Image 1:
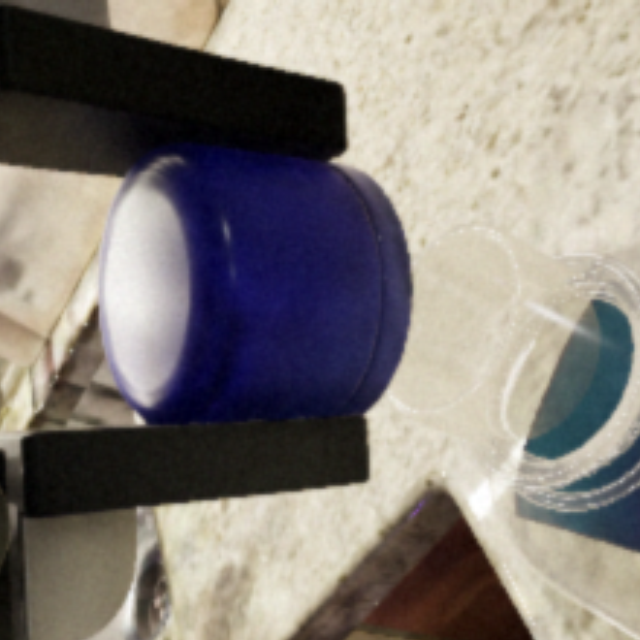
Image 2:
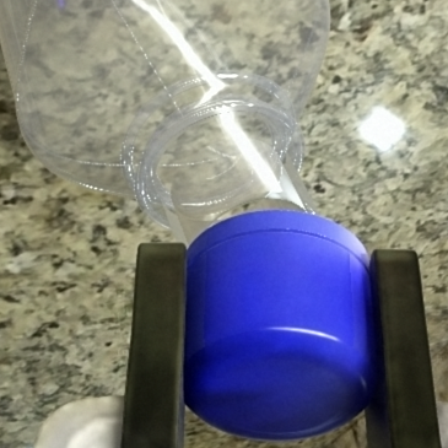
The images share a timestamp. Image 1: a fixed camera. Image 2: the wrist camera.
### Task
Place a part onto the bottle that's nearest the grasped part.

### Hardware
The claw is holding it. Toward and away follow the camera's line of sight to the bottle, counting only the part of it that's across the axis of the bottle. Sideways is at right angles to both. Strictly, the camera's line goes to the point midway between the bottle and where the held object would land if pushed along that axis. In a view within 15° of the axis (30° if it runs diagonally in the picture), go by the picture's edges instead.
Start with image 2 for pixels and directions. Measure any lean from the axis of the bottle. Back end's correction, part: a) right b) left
a
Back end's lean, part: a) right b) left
b
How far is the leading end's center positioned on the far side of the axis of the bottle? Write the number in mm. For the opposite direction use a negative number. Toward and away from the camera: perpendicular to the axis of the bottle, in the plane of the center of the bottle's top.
-7
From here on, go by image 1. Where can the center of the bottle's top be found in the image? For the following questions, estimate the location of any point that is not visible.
(444, 320)
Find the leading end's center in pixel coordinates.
(326, 297)
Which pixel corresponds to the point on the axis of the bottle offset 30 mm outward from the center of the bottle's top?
(233, 221)
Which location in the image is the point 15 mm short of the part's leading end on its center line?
(215, 293)
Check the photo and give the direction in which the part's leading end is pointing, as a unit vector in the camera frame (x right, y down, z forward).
[0.79, -0.06, 0.61]
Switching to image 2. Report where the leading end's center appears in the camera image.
(275, 272)
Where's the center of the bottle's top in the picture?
(253, 243)
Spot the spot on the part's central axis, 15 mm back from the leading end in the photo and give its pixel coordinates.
(276, 349)
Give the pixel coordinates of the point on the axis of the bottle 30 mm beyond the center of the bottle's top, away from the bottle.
(315, 382)
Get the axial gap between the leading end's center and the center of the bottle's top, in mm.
13
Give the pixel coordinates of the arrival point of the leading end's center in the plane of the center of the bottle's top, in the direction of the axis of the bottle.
(251, 217)
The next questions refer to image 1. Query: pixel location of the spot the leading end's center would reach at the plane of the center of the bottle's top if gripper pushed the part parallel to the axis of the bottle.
(405, 332)
